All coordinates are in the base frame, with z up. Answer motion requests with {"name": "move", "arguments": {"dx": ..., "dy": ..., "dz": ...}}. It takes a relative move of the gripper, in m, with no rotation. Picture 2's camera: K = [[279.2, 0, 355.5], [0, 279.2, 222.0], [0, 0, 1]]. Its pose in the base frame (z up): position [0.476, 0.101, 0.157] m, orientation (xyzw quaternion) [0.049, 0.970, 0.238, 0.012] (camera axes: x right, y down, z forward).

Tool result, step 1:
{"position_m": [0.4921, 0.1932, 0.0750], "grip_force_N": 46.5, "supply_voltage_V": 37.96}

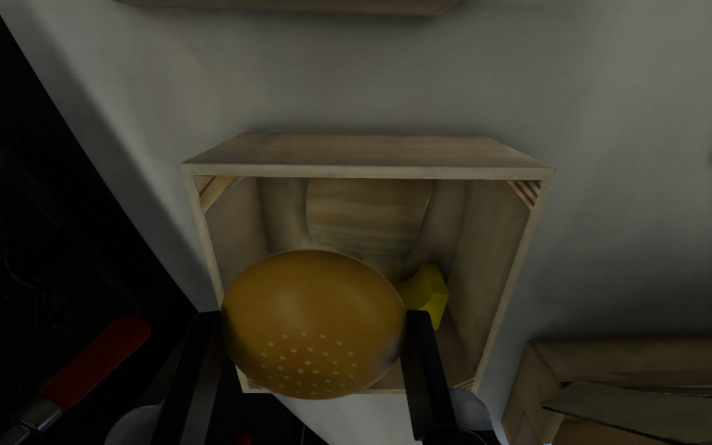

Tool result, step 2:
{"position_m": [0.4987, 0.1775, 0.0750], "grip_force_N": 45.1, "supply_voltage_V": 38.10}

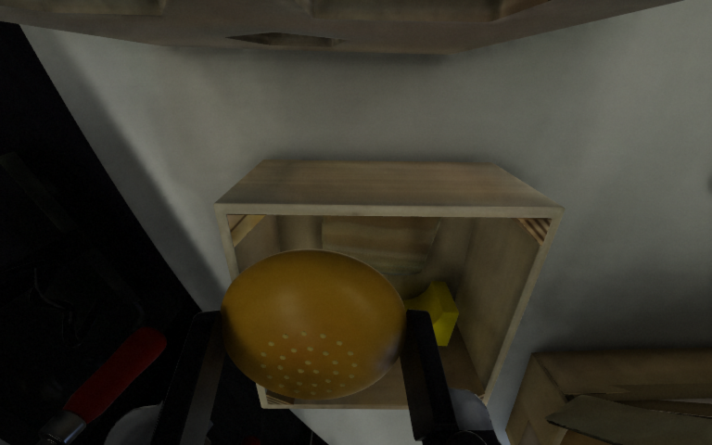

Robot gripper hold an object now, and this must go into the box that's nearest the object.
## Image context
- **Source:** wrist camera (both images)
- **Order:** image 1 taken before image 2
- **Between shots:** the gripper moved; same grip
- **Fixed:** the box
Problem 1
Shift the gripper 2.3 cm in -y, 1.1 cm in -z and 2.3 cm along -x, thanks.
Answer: {"name": "move", "arguments": {"dx": -0.0230, "dy": -0.0230, "dz": -0.0110}}
